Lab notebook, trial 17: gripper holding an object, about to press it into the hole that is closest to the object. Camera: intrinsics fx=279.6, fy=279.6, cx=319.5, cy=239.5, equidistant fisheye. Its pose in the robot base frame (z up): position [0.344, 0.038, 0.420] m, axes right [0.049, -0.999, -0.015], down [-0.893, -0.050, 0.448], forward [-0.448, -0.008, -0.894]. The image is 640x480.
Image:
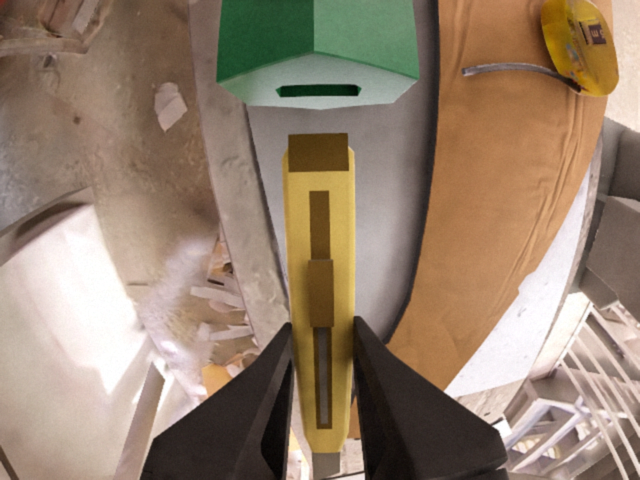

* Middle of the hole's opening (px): (318, 90)
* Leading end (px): (318, 138)
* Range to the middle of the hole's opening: 11.7 cm
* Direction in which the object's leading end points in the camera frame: [-0.02, -1.00, -0.08]
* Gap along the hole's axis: 2.0 cm
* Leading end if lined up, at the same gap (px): (319, 138)
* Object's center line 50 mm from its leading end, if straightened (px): (319, 260)
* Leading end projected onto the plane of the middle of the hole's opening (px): (317, 89)
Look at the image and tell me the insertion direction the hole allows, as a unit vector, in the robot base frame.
[0.98, 0.06, -0.20]
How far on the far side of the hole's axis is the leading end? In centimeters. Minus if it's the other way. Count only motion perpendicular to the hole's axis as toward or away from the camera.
-0.2
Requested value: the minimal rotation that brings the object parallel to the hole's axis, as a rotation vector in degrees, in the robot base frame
[1, -11, -1]
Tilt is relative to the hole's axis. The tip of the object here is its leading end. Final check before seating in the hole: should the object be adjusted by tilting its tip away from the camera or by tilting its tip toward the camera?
It should be adjusted by tilting its tip 11° toward the camera.
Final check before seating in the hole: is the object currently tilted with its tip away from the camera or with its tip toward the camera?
It is tilted with its tip 11° away from the camera.
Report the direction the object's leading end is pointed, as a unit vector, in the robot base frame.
[0.92, 0.07, -0.37]
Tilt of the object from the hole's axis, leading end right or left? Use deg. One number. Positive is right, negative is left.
-1
